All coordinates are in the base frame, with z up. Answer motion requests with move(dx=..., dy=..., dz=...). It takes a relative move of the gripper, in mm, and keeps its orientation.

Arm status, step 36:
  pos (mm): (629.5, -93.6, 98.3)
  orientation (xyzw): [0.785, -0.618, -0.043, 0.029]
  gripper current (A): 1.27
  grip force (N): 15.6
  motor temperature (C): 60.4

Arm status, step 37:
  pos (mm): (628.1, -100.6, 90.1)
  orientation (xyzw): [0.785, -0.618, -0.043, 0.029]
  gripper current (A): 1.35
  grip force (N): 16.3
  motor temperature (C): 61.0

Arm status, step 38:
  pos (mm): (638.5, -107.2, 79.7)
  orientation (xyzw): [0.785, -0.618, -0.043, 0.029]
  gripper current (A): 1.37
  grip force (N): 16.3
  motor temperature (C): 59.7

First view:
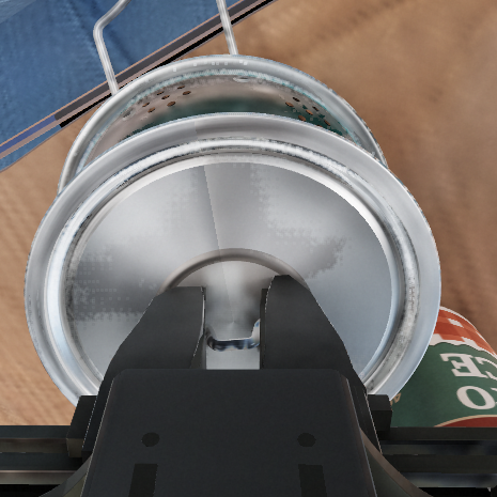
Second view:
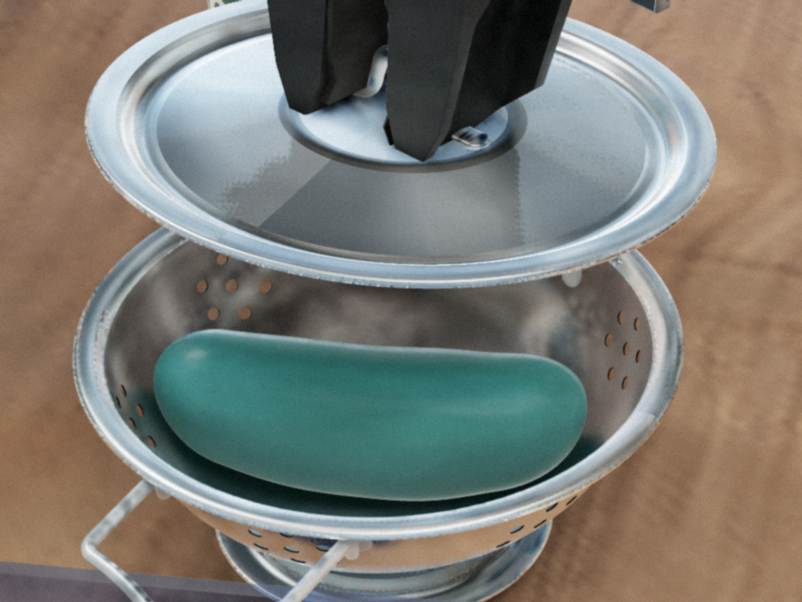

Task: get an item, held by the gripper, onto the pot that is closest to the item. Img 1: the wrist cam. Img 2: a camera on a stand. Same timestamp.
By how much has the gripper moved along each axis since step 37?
(10.4, -6.6, -10.4)
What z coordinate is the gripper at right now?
79.7
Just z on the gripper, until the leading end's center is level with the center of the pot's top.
move(dx=0.0, dy=0.0, dz=-34.5)
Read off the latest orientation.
[0.785, -0.618, -0.043, 0.029]
